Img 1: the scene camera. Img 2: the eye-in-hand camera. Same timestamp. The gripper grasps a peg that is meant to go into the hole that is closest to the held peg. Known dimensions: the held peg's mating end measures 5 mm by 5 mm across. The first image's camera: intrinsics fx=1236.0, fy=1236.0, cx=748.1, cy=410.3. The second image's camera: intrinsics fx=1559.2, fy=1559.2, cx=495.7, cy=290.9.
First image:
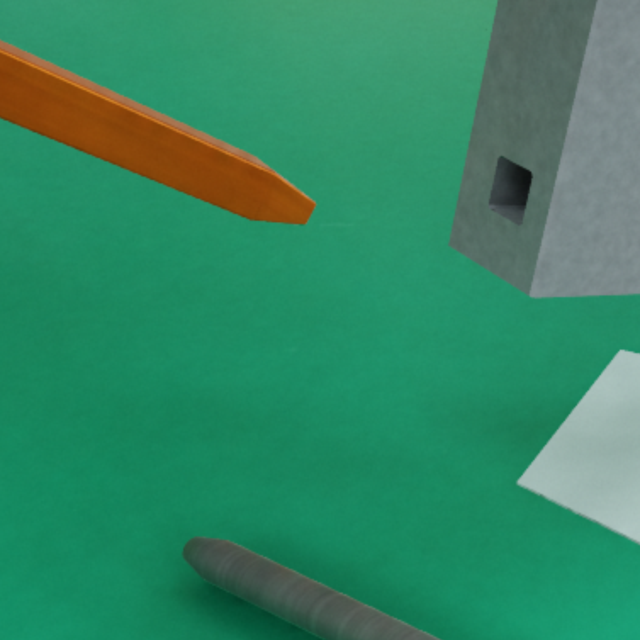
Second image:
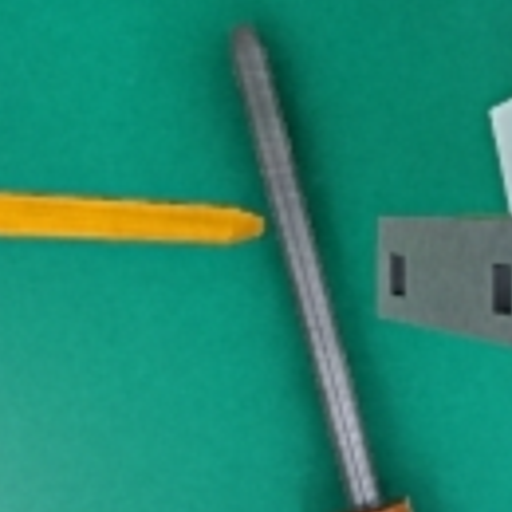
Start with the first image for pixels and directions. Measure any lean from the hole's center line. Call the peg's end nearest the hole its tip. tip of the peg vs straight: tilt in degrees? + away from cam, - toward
+4°
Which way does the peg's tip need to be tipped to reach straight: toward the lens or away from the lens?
Toward the lens, by 4°.
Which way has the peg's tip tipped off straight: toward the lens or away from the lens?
Away from the lens, by 4°.
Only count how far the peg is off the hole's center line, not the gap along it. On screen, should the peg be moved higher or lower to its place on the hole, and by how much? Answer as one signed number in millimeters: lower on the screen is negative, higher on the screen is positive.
+2.7 mm
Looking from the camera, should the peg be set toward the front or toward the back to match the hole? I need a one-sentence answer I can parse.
It should be set toward the front.
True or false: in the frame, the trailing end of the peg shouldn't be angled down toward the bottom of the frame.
False
